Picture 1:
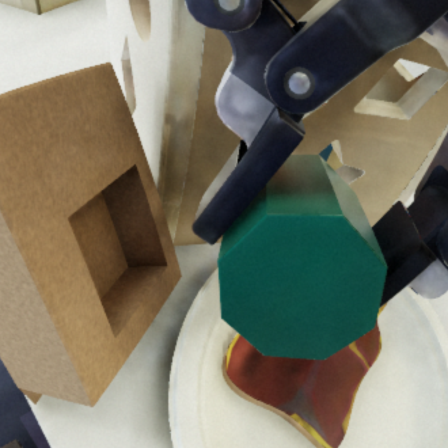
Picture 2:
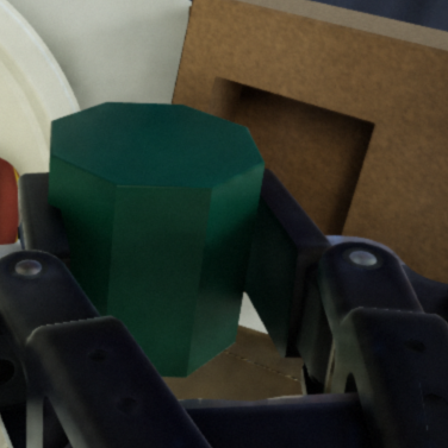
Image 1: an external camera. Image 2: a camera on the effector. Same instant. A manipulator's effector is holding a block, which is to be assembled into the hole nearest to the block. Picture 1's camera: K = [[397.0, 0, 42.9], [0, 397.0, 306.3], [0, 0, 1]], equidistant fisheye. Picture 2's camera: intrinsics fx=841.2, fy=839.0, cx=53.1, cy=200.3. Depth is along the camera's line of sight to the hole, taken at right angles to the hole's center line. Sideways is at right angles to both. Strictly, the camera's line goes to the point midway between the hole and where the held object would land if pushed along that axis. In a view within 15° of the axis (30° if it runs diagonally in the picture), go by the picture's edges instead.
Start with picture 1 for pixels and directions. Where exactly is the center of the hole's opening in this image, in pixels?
(127, 246)

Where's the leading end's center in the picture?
(228, 247)

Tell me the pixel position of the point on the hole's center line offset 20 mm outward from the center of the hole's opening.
(187, 243)

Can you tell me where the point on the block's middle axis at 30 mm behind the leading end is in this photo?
(338, 250)

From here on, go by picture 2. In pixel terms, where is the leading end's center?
(202, 203)

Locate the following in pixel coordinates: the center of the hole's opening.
(269, 181)

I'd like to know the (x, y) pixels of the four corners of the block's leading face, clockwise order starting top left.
(177, 101), (254, 129), (227, 301), (159, 266)

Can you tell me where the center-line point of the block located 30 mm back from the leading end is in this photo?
(105, 253)

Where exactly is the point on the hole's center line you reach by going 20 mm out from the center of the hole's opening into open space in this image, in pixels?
(231, 199)

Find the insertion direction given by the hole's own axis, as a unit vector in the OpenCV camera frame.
[0.61, -0.22, 0.76]

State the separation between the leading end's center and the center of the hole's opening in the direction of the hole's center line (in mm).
32.5 mm

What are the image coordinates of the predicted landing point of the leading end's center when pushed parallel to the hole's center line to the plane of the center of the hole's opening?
(267, 173)

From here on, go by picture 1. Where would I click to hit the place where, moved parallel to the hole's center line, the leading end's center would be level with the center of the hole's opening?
(125, 251)

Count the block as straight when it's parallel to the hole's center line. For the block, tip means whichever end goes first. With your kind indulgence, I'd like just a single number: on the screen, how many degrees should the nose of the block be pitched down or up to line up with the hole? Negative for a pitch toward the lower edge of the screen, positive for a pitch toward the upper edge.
-2°

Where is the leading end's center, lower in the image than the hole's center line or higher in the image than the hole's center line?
Lower

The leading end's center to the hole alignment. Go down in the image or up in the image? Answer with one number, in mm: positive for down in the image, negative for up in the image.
-1.5

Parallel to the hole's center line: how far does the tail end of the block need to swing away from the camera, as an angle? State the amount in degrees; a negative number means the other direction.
-11

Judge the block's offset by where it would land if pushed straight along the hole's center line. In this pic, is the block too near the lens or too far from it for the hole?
Too near

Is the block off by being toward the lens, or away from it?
Toward the lens, 1.2 mm.
